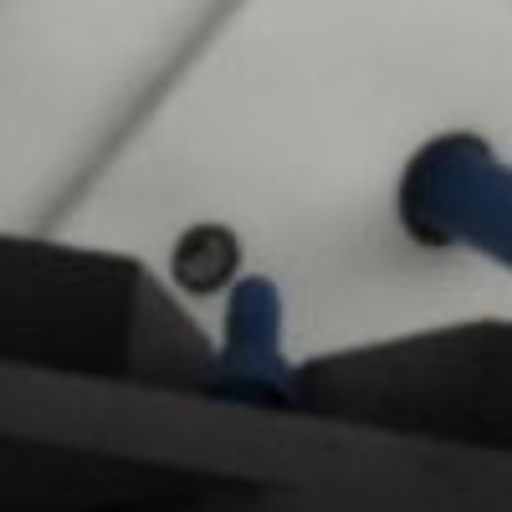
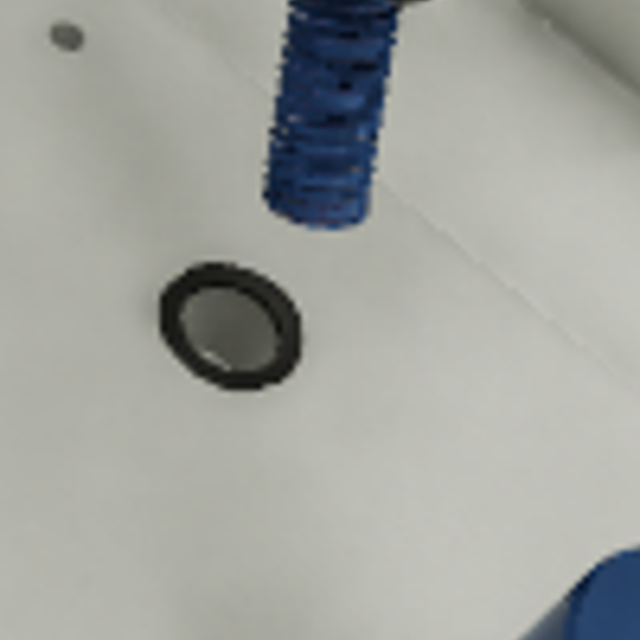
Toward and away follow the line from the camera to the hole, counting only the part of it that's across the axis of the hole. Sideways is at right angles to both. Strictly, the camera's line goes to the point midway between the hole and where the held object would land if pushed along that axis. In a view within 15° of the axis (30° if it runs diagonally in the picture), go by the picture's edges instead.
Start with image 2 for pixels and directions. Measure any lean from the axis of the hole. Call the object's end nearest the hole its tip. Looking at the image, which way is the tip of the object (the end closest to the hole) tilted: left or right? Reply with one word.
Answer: right
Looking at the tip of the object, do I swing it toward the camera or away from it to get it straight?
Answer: Away
